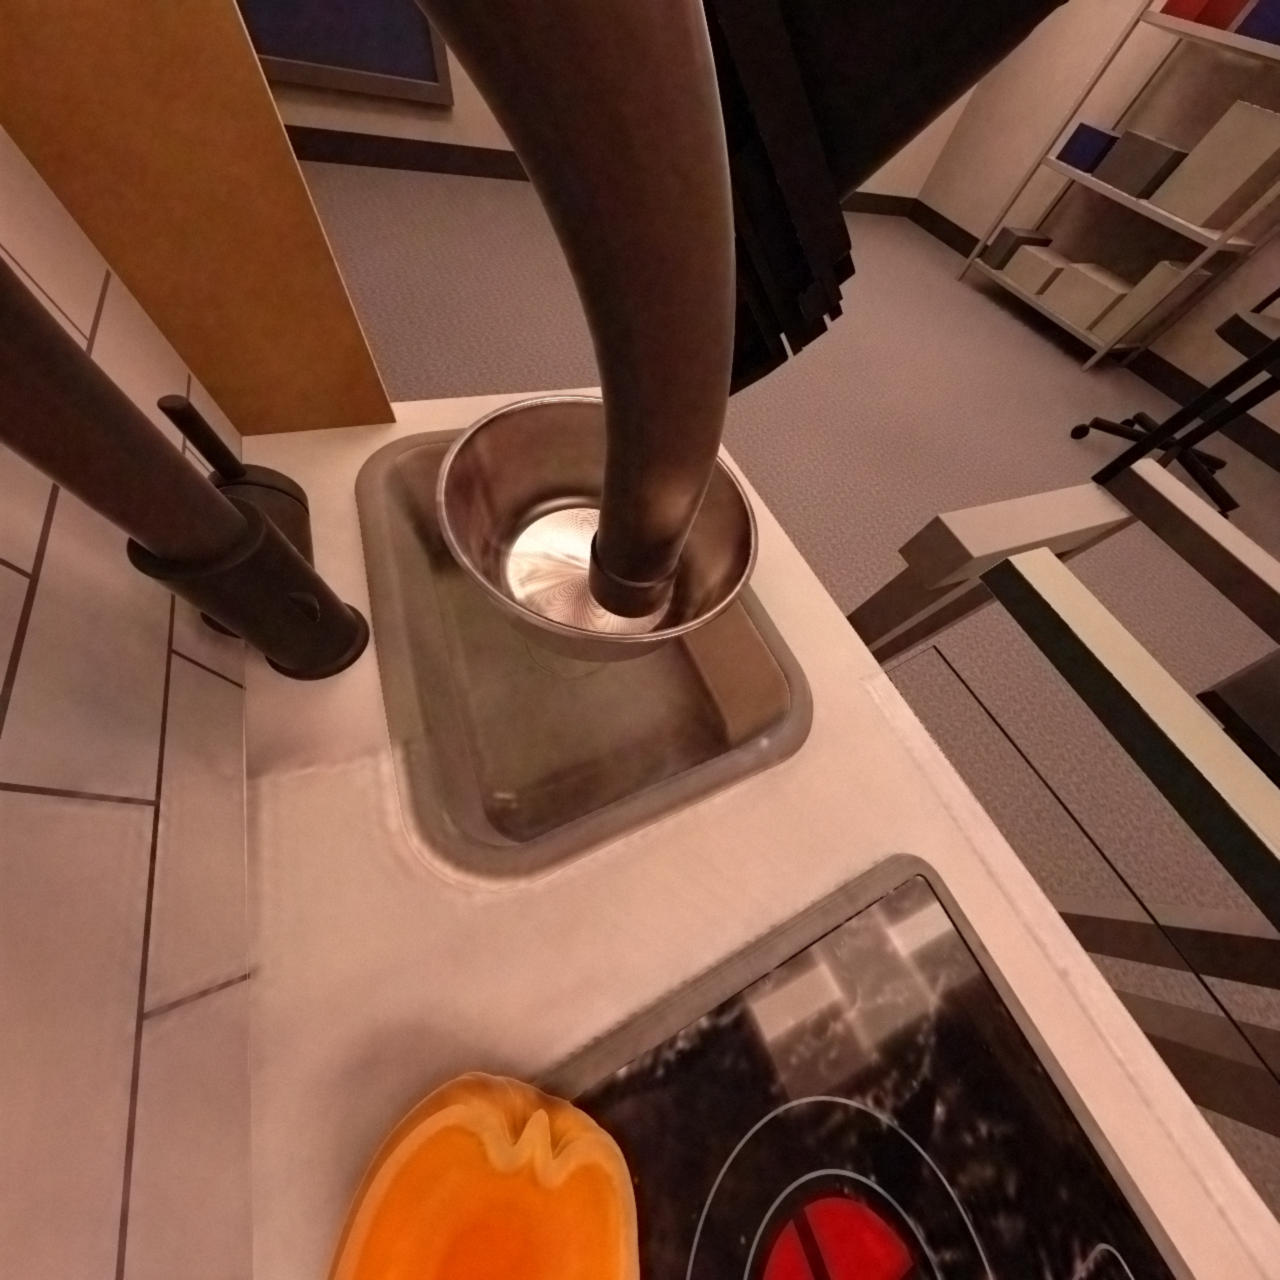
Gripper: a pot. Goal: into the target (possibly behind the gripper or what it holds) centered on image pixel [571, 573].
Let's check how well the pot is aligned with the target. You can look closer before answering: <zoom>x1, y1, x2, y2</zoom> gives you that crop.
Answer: <zoom>310, 320, 1090, 1100</zoom>
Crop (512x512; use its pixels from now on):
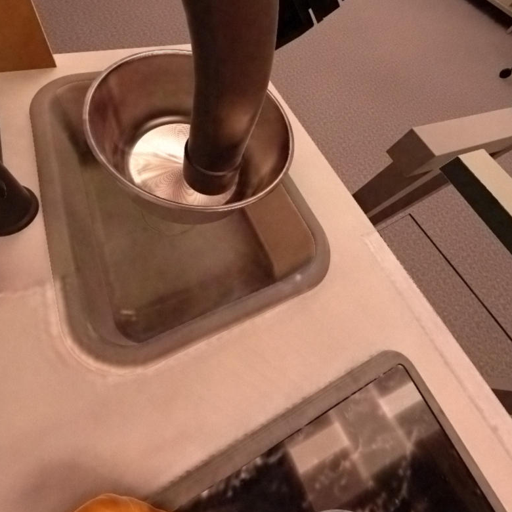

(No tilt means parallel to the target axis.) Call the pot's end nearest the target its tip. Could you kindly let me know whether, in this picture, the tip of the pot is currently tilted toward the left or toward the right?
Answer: The tip is tilted toward the left.

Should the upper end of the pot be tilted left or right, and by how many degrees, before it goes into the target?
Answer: Left, 3.7 degrees

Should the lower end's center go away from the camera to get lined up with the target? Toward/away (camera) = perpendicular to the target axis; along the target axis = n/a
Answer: Yes

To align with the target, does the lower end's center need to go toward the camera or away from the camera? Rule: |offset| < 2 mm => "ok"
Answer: Away

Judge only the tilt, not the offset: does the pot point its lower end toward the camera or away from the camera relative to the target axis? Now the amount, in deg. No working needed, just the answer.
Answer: 1.8° away
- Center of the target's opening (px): [171, 166]
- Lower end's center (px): [187, 165]
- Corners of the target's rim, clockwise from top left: [35, 84], [211, 65], [331, 263], [91, 370]
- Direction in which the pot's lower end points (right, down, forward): [-0.23, 0.43, 0.87]
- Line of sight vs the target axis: 37.1°
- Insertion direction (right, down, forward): [-0.16, 0.47, 0.87]
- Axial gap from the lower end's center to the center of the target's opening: 10.1 mm
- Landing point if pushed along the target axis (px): [186, 173]
